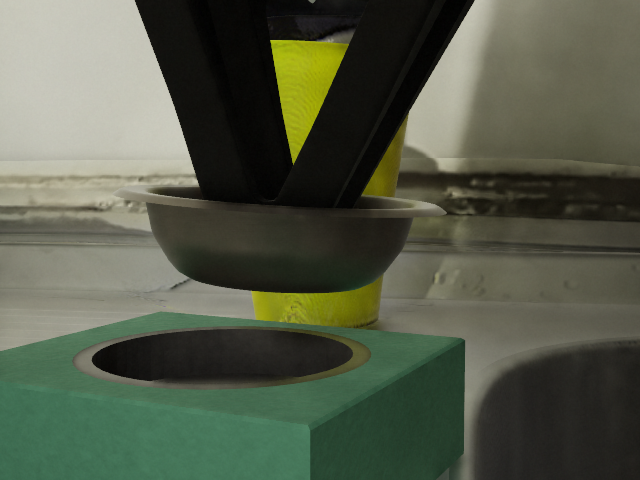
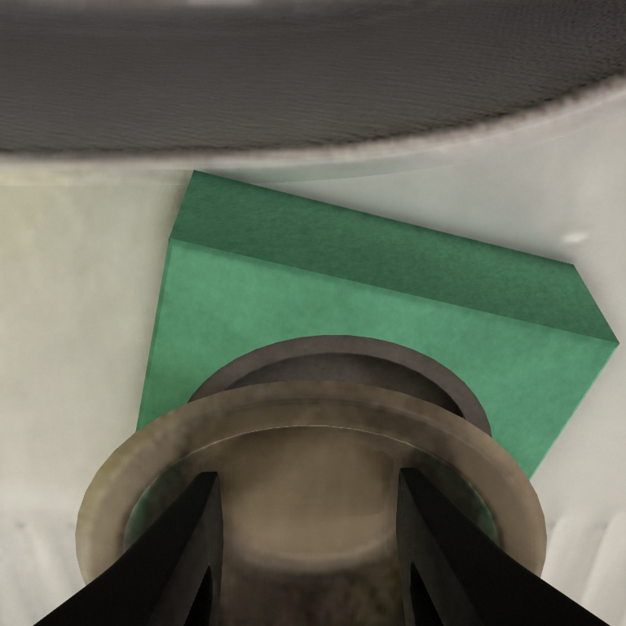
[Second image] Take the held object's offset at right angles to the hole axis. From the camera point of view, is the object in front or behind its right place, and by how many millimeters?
In front, 10.6 mm
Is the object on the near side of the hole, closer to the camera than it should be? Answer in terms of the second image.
Yes
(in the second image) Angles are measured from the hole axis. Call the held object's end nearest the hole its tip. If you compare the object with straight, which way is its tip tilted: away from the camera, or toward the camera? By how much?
Away from the camera, 4 degrees
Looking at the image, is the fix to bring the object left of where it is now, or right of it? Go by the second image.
The fix is to bring it right.
